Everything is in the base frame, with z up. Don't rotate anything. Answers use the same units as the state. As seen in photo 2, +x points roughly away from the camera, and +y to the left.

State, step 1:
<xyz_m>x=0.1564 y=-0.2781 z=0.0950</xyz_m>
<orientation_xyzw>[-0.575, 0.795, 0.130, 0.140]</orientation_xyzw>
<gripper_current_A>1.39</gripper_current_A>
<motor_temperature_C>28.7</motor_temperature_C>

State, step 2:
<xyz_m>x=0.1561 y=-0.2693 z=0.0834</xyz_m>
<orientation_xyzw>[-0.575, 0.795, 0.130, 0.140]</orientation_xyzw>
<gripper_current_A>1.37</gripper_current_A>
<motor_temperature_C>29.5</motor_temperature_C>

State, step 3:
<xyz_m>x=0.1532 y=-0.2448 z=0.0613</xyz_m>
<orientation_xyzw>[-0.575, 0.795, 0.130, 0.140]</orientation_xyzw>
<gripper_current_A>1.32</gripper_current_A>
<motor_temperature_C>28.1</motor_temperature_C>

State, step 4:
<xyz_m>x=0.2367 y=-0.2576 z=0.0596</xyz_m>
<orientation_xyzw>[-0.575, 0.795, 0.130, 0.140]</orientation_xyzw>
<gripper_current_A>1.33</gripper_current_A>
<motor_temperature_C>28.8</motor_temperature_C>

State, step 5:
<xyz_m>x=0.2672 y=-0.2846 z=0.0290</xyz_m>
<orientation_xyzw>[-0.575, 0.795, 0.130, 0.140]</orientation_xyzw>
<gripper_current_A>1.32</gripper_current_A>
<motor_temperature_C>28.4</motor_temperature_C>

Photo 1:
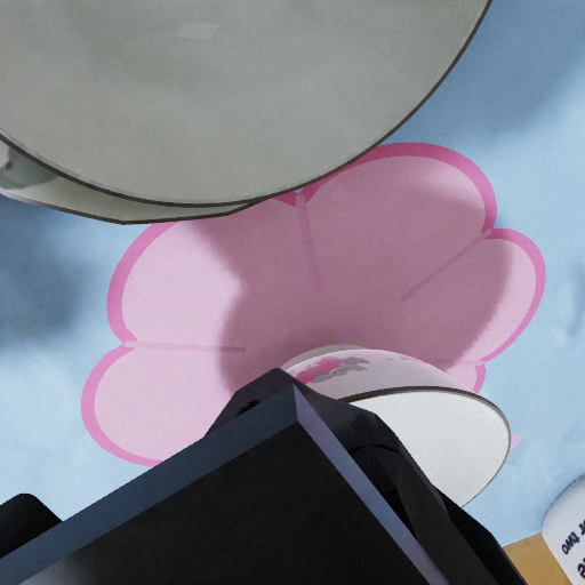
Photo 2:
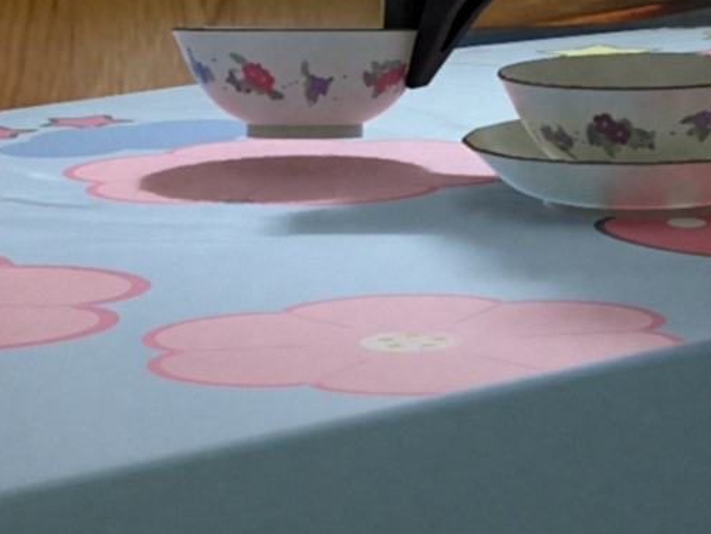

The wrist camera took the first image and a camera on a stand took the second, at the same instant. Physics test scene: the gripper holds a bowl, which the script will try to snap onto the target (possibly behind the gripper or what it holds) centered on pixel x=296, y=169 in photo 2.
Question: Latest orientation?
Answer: [-0.575, 0.795, 0.130, 0.140]

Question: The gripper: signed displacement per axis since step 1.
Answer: x=0.1108 y=-0.0065 z=-0.0660
